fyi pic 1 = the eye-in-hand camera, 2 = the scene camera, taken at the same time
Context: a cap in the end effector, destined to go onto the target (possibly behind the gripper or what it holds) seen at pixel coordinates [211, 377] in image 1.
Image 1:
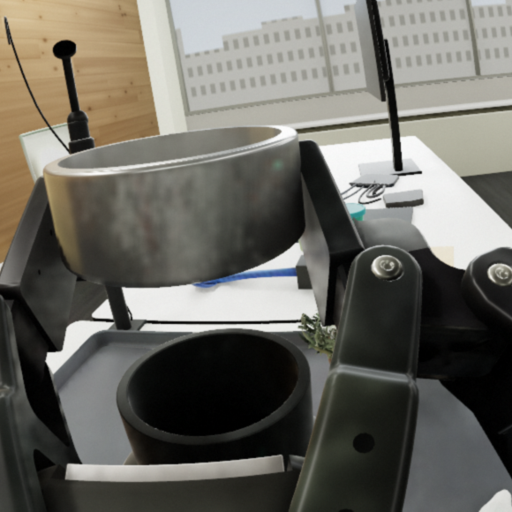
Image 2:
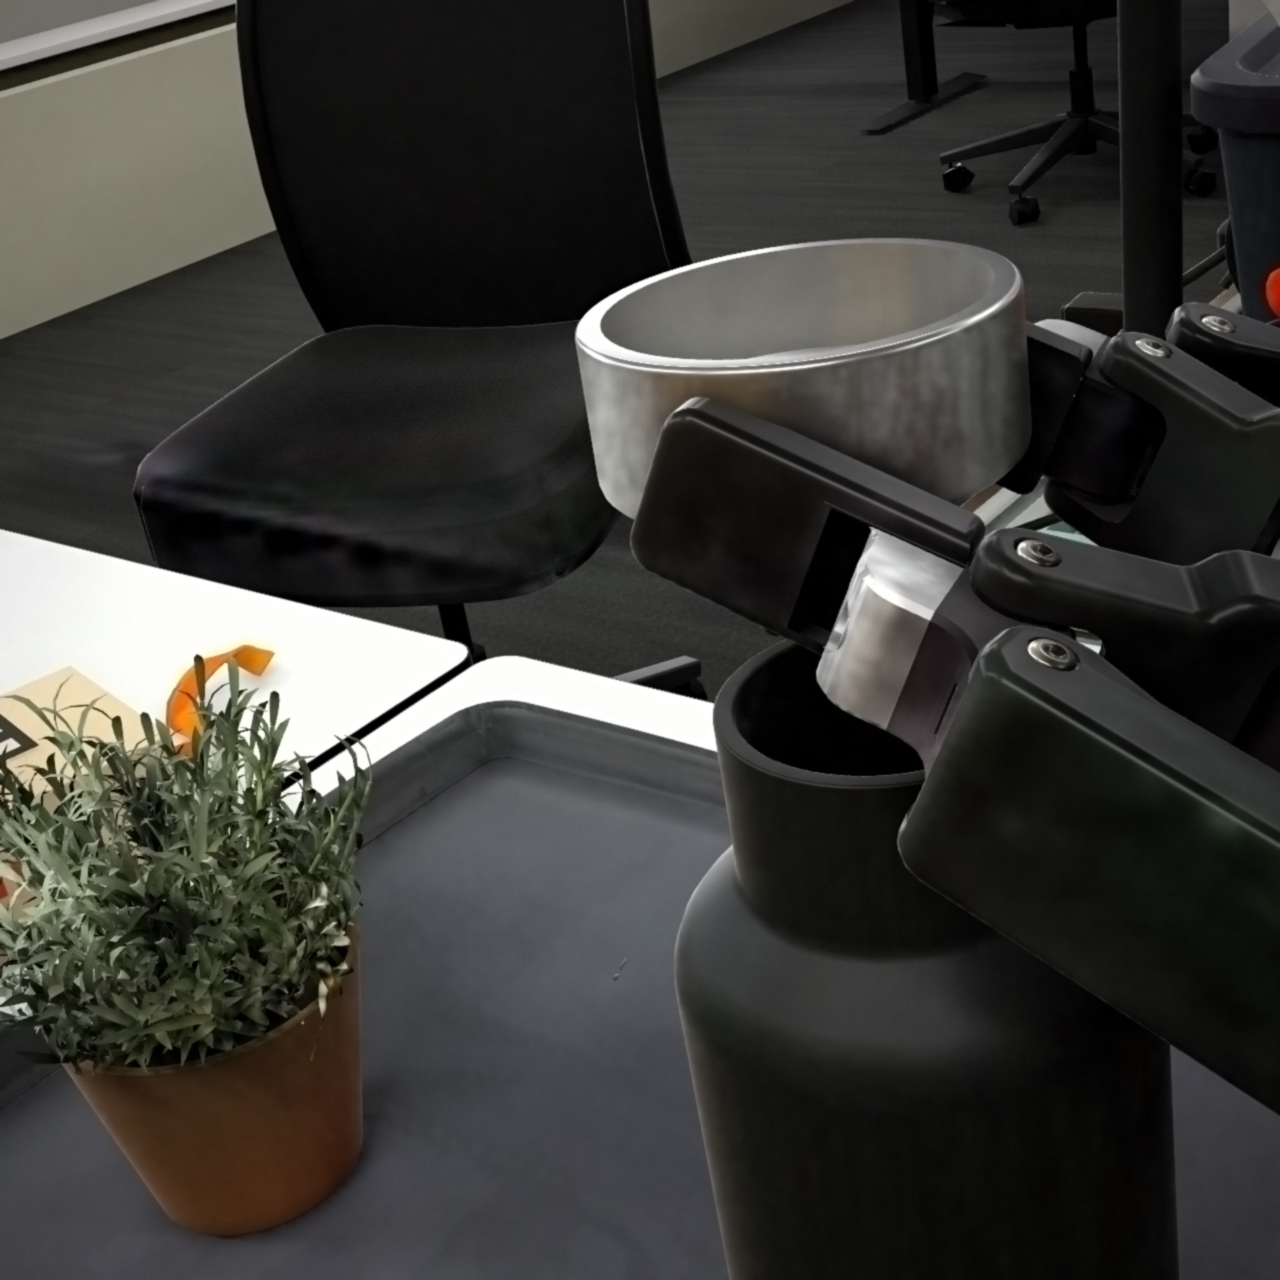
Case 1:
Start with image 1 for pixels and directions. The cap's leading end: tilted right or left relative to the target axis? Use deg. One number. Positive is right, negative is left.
-2
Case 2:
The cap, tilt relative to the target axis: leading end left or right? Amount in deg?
left, 2 deg
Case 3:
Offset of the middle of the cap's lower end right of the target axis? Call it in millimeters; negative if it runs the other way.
-0.3
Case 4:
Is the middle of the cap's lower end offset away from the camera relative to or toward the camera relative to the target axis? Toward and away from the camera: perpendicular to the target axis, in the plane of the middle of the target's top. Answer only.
away
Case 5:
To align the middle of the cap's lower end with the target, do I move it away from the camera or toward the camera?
toward
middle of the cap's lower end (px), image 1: (183, 238)
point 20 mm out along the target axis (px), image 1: (198, 308)
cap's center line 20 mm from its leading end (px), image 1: (170, 152)
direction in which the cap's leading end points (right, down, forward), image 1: [0.14, 0.97, 0.18]
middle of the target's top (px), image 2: (885, 693)
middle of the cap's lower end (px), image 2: (813, 459)
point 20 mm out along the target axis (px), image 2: (870, 563)
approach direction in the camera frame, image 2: [0.16, 0.88, 0.45]
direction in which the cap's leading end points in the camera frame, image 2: [0.15, 0.90, 0.42]
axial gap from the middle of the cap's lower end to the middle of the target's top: 35.4 mm
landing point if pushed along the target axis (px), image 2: (842, 694)
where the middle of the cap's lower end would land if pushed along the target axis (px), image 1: (207, 364)
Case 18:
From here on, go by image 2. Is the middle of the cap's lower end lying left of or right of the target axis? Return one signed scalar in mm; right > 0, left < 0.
-5.9
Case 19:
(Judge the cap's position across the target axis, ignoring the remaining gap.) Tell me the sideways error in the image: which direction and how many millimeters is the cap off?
Left, 5.9 mm
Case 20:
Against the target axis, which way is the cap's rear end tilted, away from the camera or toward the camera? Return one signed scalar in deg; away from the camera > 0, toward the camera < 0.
2
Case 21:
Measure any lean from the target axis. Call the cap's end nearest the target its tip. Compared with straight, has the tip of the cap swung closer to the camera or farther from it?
closer
